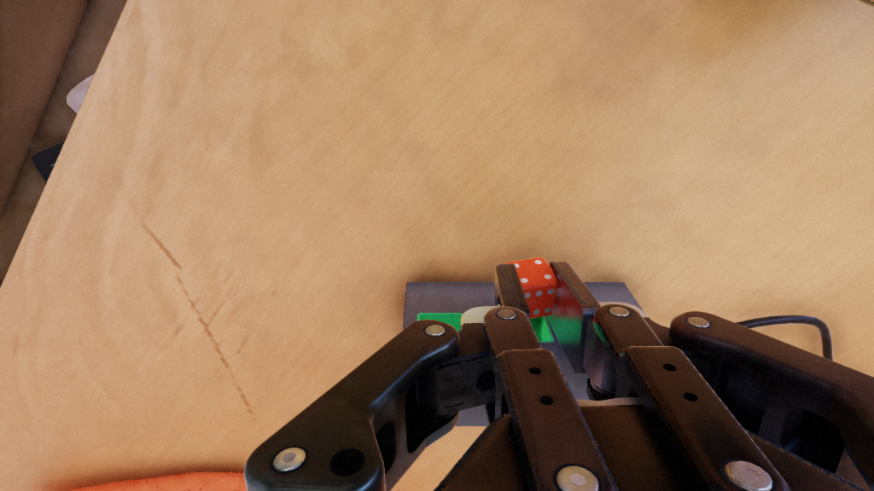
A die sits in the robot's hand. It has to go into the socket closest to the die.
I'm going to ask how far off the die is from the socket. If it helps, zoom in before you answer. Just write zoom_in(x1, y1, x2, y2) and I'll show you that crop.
zoom_in(470, 250, 600, 380)
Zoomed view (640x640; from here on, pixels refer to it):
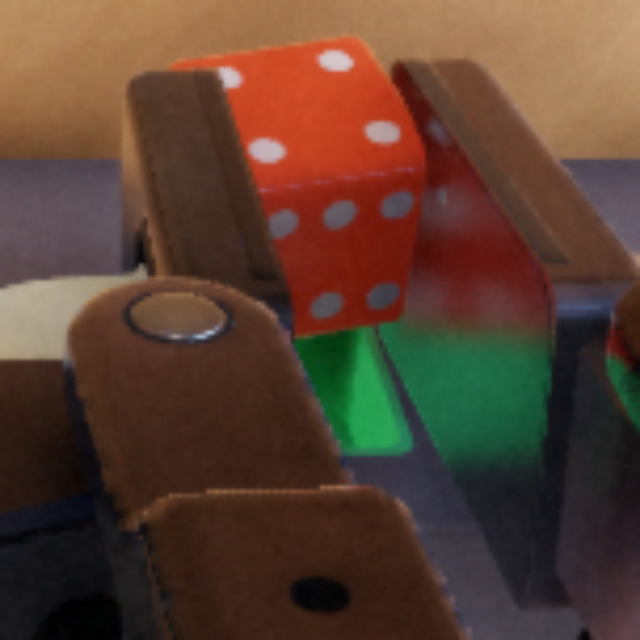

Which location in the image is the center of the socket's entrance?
(270, 379)

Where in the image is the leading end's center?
(281, 271)

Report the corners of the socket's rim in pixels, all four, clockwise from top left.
(146, 315), (358, 315), (404, 447), (175, 447)

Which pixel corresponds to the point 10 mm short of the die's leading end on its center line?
(294, 164)

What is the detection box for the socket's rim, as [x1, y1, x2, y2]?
[146, 315, 404, 447]

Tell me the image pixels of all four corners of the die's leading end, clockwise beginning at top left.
(146, 219), (340, 188), (424, 325), (217, 360)

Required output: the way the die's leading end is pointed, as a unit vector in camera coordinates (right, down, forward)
[0.02, 0.82, 0.58]

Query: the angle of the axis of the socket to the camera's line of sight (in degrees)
54°

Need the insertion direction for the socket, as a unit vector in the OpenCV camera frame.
[-0.01, 0.89, 0.45]

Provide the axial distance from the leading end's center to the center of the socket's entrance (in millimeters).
7 mm

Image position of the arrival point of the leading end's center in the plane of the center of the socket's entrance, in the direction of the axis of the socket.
(272, 353)

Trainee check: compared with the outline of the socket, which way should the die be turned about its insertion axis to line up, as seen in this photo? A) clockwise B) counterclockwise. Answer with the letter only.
A

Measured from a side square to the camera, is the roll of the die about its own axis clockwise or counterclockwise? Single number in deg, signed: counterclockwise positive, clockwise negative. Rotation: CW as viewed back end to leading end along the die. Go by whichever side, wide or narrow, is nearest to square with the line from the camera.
26

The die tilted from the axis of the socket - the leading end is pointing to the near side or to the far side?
far side

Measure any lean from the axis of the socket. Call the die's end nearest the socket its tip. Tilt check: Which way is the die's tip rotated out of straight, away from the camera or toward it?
The tip is rotated 8° away from the camera.

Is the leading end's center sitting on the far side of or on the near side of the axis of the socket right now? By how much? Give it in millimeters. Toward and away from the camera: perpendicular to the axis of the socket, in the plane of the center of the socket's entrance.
far side, 3 mm

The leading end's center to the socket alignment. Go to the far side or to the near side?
near side

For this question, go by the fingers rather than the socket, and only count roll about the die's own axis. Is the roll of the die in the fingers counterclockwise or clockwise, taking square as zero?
counterclockwise

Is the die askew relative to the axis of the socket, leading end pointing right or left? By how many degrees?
left, 1°

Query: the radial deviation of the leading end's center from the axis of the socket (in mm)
3 mm
